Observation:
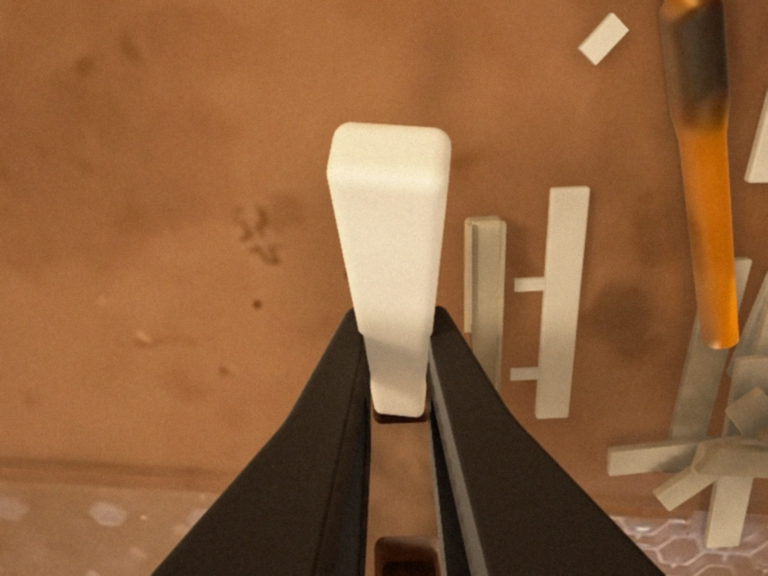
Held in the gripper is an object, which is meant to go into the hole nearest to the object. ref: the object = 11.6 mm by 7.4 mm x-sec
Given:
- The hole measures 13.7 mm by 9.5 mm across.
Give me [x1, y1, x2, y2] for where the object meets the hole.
[300, 260, 470, 430]
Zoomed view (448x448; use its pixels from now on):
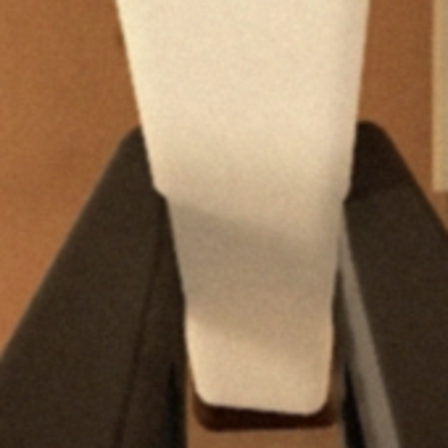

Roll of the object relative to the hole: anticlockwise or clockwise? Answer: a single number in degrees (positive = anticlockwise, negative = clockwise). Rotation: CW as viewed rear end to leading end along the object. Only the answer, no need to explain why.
-8.0

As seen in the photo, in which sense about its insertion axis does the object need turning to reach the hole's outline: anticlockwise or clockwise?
anticlockwise

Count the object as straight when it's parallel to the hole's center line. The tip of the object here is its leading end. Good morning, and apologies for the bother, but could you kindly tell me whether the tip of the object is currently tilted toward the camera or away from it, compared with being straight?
Away

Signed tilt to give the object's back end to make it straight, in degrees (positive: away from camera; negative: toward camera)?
+7.6°

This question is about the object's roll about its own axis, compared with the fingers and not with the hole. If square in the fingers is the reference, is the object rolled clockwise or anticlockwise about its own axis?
Clockwise

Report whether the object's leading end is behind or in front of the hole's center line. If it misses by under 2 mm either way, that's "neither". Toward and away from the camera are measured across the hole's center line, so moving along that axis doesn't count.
neither
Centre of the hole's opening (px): [268, 379]
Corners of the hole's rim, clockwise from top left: [191, 332], [341, 327], [348, 427], [192, 432]
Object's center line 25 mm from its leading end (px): [259, 286]
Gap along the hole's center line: 1 mm
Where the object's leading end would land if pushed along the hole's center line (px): [263, 376]
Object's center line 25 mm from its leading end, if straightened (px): [255, 245]
